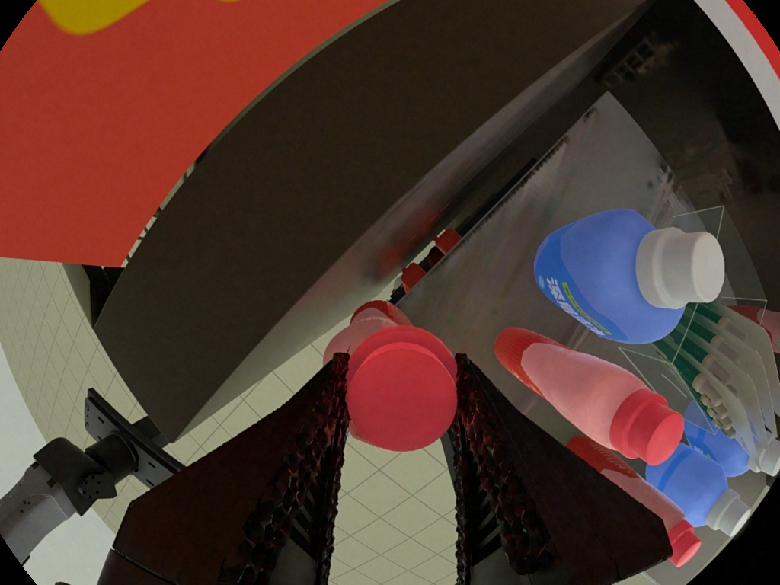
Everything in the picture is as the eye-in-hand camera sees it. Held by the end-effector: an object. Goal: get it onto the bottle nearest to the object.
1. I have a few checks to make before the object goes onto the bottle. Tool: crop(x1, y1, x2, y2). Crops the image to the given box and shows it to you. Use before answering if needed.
crop(310, 200, 610, 500)
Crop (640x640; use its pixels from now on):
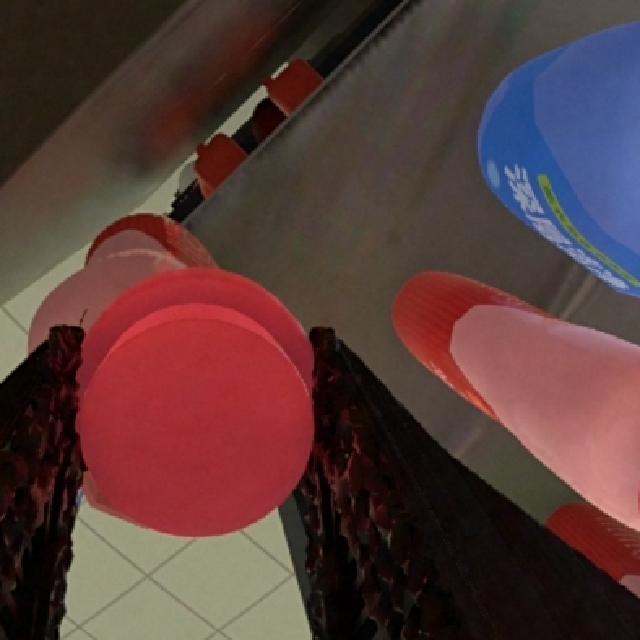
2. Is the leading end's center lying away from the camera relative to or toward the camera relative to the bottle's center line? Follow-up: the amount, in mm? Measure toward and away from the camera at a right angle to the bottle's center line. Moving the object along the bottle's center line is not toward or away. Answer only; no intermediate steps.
toward, 19.2 mm
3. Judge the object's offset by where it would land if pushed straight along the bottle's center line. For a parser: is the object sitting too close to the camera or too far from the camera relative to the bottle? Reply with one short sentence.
It is too close to the camera.
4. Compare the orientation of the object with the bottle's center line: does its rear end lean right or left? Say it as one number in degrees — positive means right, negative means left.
-1
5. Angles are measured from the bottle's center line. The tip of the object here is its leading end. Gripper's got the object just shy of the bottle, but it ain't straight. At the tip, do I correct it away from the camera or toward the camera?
Toward
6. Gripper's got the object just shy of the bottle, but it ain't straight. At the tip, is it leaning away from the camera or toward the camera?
Away
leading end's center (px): (195, 383)
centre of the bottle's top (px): (148, 458)
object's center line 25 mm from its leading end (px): (196, 431)
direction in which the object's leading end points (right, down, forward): [0.03, 0.05, 1.00]
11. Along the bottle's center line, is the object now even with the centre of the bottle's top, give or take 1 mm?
no
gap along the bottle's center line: 13.2 mm
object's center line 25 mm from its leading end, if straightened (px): (198, 447)
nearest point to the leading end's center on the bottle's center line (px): (144, 490)
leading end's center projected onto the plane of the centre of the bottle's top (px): (194, 360)
